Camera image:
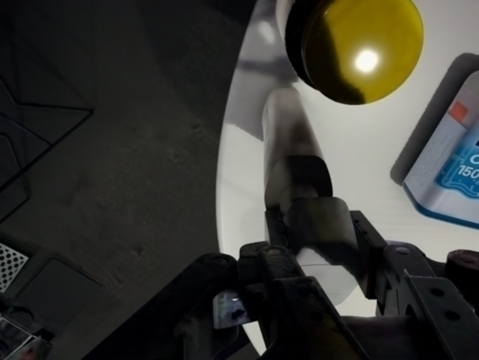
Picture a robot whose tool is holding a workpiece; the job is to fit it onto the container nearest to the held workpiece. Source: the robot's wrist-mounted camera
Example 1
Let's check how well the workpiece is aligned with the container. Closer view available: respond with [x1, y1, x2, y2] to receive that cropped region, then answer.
[240, 160, 390, 310]
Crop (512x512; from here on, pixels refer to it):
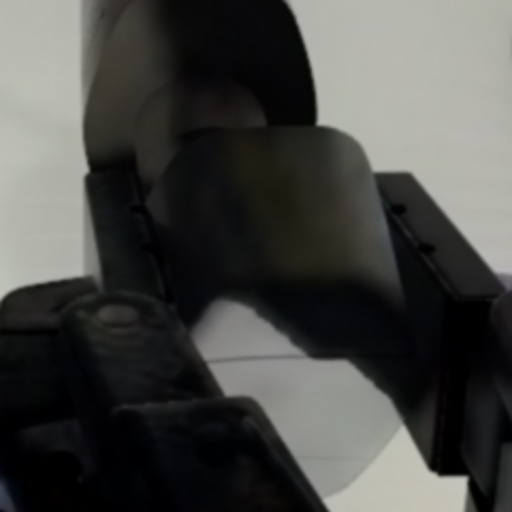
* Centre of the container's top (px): (211, 184)
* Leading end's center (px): (253, 251)
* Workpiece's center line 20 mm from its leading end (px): (281, 386)
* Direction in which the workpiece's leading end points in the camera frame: [-0.01, -0.68, 0.73]
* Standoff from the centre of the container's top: 6.4 mm
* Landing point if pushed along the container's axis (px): (246, 219)
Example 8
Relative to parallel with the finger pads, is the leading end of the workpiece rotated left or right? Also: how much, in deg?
Left, 0.2°
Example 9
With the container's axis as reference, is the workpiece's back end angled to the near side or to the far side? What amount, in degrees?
Far side, 11.0°
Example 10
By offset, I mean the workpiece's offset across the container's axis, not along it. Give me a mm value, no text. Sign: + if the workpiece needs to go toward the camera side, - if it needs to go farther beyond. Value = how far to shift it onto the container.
6.7
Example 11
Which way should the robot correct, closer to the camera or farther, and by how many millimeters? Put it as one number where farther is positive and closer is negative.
-6.7 mm
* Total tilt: 11.0°
